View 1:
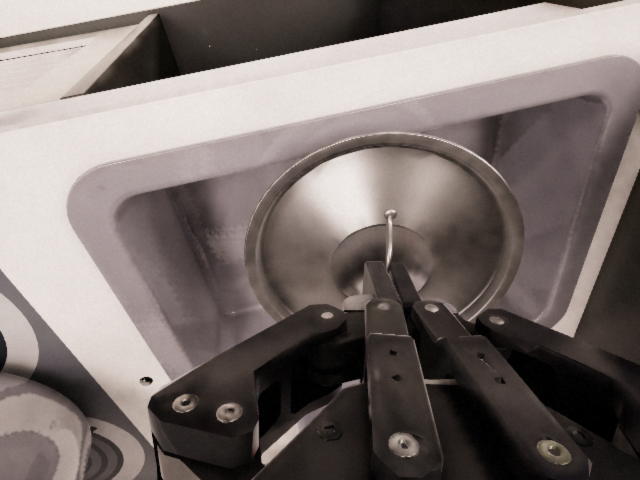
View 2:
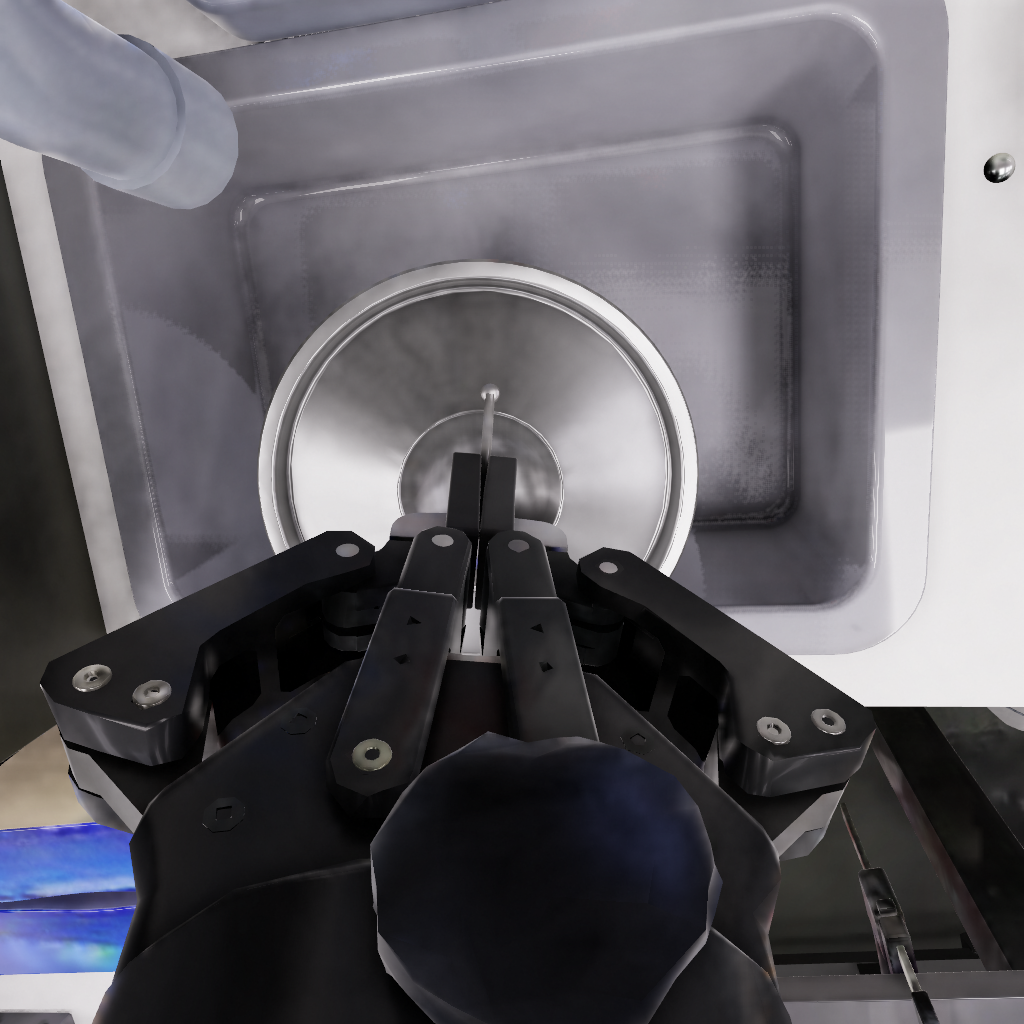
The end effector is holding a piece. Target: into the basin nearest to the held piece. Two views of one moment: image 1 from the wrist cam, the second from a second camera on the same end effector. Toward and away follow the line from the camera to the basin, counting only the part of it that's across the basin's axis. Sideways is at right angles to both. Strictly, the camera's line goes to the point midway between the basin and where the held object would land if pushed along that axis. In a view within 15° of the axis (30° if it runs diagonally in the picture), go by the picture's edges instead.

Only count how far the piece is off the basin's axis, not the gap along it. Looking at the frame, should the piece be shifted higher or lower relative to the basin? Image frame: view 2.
Higher
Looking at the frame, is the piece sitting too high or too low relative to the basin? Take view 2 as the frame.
Too low
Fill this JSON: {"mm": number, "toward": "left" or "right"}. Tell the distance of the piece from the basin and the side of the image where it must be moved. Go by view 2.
{"mm": 7, "toward": "left"}
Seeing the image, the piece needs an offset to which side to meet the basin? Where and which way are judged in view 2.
The left
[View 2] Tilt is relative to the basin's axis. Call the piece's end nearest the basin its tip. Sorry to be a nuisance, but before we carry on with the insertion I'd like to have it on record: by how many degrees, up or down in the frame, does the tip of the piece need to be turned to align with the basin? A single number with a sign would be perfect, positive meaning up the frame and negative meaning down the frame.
-3°
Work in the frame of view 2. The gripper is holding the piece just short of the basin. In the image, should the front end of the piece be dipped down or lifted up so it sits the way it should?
down
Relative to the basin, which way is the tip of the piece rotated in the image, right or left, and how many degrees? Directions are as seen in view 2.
Left, 12 degrees
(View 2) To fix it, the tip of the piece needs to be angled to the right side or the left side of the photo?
It needs to be angled to the right side.
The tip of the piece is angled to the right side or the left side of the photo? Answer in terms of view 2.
It is angled to the left side.
